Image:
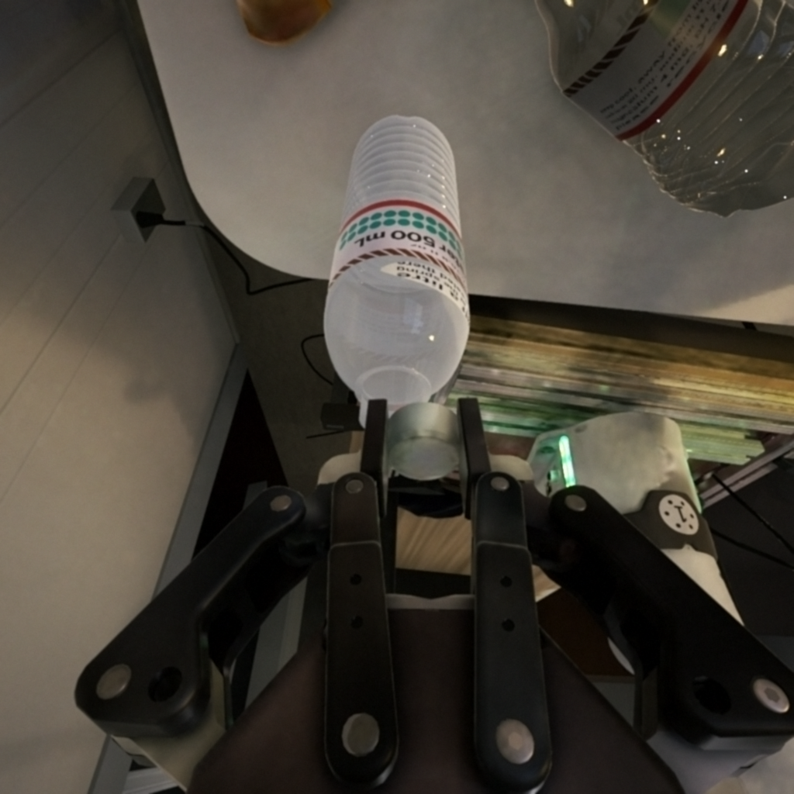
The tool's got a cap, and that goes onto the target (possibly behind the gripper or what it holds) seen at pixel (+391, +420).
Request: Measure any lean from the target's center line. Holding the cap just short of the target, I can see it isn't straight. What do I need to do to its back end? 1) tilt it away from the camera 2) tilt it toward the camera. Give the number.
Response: 1
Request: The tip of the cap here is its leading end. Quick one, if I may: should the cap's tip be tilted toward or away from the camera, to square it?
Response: Toward
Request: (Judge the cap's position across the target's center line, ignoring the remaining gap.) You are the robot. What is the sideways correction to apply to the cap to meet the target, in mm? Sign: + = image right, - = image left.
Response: -12.1 mm
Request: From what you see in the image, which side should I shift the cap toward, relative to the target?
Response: The left
